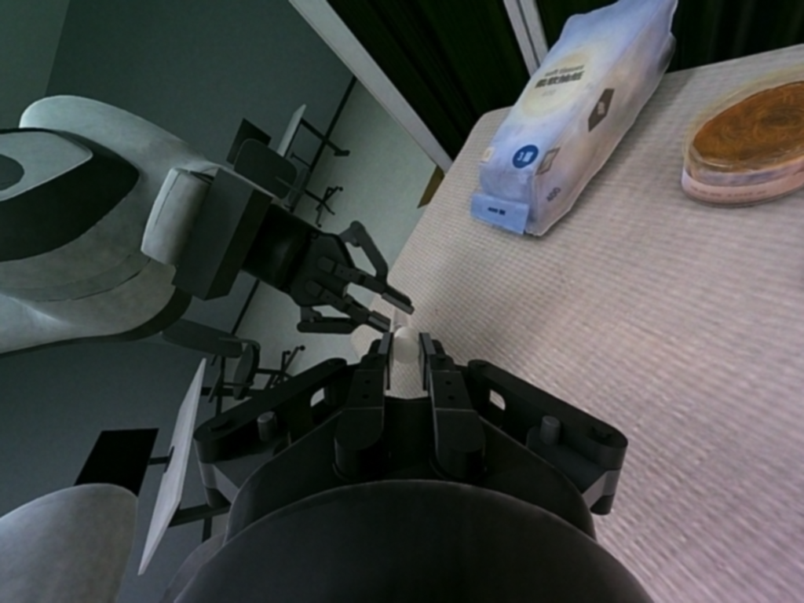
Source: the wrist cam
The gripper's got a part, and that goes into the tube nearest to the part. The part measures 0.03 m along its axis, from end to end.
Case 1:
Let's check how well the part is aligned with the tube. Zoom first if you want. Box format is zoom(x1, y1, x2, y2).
zoom(350, 290, 450, 390)
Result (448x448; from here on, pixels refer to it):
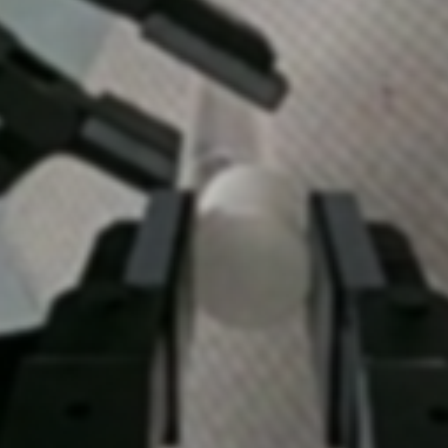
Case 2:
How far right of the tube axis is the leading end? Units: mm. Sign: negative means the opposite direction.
3.6
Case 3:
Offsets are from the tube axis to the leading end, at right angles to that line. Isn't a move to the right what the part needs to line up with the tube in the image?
No
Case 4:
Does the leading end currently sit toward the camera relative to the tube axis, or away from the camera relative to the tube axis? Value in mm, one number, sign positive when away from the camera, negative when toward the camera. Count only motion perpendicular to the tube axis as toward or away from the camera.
-4.3
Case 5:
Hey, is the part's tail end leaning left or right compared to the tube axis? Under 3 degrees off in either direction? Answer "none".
none
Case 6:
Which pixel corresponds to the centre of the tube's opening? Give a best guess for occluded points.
(228, 199)
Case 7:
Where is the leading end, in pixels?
(248, 206)
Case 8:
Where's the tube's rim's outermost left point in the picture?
(182, 201)
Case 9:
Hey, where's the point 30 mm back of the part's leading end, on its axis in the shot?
(248, 272)
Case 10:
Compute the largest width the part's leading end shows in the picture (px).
93 px
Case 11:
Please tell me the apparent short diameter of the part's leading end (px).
88 px
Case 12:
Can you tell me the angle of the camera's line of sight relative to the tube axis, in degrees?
19 degrees
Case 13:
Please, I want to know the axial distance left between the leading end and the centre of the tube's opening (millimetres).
16.9 mm
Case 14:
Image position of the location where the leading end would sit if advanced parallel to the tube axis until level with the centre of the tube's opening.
(245, 177)
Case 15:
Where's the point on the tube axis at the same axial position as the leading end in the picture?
(228, 230)
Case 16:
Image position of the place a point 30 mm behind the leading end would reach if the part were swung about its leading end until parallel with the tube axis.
(252, 274)
